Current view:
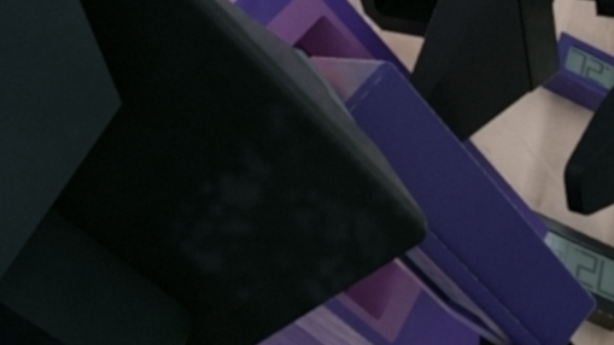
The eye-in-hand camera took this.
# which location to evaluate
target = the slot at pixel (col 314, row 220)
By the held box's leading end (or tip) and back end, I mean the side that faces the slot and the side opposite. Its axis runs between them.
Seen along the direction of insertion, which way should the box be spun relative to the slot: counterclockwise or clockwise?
It should be spun counterclockwise.
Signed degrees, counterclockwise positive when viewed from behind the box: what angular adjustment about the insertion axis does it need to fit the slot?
+2
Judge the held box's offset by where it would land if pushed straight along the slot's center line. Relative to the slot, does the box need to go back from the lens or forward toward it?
Back from the lens, 10 mm.
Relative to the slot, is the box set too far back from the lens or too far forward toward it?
Too far forward toward the lens, 10 mm.
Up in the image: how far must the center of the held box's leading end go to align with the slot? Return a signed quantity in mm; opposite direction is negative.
-6
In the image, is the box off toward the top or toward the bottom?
Top
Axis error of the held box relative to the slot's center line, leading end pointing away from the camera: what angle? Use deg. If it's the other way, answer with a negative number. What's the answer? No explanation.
9
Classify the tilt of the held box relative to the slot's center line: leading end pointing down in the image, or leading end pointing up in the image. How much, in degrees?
Up, 10°
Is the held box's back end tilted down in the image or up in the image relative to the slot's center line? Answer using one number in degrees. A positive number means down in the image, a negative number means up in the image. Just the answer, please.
10
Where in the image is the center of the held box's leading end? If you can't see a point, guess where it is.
(384, 195)
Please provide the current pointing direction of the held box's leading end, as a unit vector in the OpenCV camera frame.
[-0.51, -0.15, 0.85]
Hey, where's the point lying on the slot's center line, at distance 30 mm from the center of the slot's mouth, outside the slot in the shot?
(390, 226)
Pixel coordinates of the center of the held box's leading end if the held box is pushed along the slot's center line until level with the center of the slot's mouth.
(278, 192)
